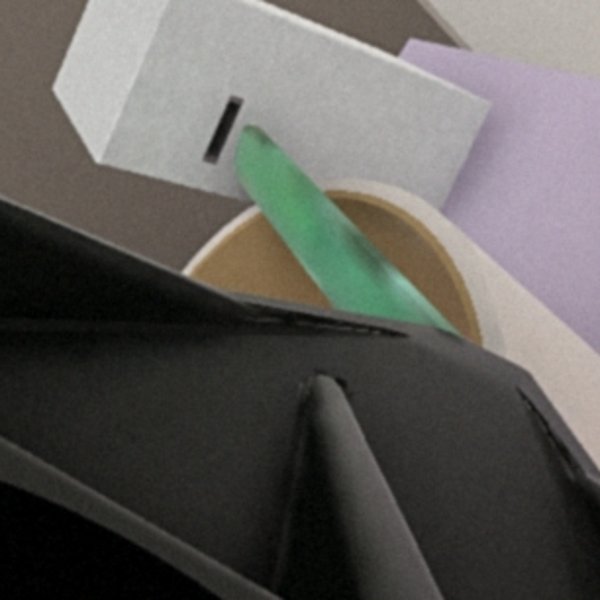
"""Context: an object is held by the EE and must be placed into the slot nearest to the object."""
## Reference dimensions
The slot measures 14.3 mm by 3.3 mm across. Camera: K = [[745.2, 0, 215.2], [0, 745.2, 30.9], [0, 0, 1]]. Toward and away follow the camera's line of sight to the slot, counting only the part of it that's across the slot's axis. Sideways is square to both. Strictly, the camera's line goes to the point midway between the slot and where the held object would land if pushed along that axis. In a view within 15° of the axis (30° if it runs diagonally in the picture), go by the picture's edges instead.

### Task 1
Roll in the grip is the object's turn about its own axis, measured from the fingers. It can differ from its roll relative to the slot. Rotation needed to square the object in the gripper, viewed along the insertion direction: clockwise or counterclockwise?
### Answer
Clockwise

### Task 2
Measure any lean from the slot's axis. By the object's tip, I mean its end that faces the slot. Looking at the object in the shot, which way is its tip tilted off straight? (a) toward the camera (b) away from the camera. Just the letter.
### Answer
b

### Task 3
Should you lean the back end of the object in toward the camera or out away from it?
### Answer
away

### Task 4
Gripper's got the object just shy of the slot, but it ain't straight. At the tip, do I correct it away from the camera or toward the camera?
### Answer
Toward

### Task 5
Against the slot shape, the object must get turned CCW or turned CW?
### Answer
CW

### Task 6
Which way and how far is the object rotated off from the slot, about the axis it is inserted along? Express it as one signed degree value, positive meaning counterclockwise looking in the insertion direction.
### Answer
+13°

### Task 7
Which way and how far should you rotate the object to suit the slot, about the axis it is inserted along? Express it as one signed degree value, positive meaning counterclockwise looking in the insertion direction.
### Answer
-13°
